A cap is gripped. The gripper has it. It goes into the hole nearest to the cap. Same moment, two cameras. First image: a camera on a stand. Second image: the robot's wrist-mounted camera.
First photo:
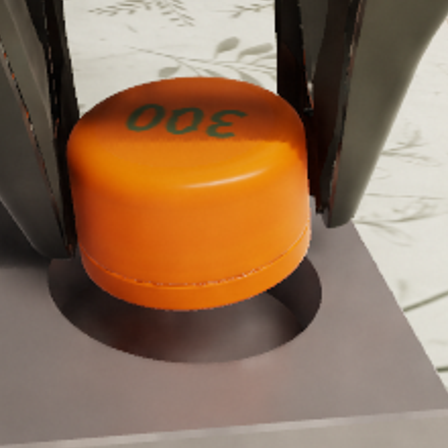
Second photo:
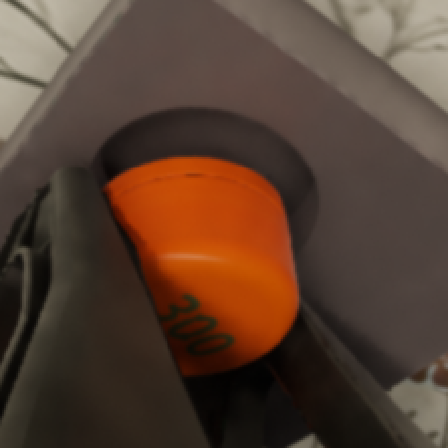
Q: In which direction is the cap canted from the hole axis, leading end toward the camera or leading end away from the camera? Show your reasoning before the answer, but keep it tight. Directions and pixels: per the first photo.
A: Leading end at (197, 238)
10 mm back along its center line: (191, 175)
If it were straight, that would be at (204, 172)
The difference has a component of 2.6 px toward the camera
At about 3.66 px/mm, that's 2.6 / 3.66 = 0.7 mm
Its tail end leans asin(0.7 / 10) = 4° that way, so its leading end points away from the camera
Final answer: away

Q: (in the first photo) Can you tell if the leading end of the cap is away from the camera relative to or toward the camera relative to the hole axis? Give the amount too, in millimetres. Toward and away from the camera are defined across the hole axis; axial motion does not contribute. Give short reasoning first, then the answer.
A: The first photo: leading end at (197, 238), hole at (188, 276)
The second photo: leading end at (186, 229), hole at (201, 204)
Let g be the gap along the axis, d the offset away from the first photo's camera, and s the offset to the right in the first photo
s ≈ 0.6 mm
In the first photo it looks 5.2 mm out along the axis: 0.83 g + 0.56 d = 5.2
In the second photo it looks -1.7 mm across the axis (right is positive): -0.67 d - 0.74 s = -1.7
Solving: g = 5.0 mm, d = 1.9 mm
Final answer: away, 1.9 mm

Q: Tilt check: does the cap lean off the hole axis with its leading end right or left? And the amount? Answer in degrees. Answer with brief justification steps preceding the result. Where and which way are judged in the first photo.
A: Leading end at (197, 238)
10 mm back along its center line: (191, 175)
If it were straight, that would be at (204, 172)
The difference has a component of 13.1 px left
At about 7.85 px/mm, that's 13.1 / 7.85 = 1.7 mm
Its tail end leans asin(1.7 / 10) = 10° that way, so its leading end points right
Final answer: right, 10 deg

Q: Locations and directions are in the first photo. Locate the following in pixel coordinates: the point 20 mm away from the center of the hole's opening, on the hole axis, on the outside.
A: (202, 143)

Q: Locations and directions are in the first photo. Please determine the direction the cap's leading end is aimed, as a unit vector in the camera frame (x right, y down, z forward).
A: [0.00, 0.85, 0.52]

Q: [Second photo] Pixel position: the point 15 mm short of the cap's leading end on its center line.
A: (191, 309)

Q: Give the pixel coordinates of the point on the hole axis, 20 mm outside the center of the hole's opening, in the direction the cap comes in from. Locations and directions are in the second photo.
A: (186, 301)

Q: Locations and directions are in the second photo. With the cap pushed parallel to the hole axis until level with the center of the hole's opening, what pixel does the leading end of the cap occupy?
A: (189, 207)

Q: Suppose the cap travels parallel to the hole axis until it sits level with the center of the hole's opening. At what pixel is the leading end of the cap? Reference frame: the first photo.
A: (193, 269)

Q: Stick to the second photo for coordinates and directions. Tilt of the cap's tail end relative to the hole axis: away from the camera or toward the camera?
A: away
